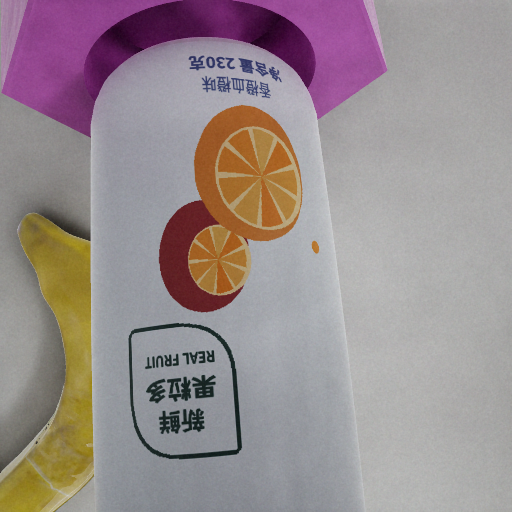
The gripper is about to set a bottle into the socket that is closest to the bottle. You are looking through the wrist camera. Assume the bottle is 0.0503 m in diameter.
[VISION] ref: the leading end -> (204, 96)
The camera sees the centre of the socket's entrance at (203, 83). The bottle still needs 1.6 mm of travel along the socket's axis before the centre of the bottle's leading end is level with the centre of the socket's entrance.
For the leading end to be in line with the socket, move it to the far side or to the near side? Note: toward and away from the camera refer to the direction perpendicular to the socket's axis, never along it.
Near side
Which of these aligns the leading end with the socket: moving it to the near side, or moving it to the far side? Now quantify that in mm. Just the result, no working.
Near side, 3 mm
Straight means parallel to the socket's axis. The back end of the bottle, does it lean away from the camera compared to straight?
No
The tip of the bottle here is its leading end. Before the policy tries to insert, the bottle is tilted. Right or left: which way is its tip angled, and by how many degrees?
Right, 2 degrees
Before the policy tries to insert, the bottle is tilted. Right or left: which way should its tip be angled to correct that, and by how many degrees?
Left, 2 degrees
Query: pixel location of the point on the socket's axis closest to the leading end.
(204, 89)
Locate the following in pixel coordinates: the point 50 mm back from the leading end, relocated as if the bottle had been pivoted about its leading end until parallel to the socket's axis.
(227, 307)
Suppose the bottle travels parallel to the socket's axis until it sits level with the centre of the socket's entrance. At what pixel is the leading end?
(203, 90)
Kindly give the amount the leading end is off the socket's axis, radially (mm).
3 mm
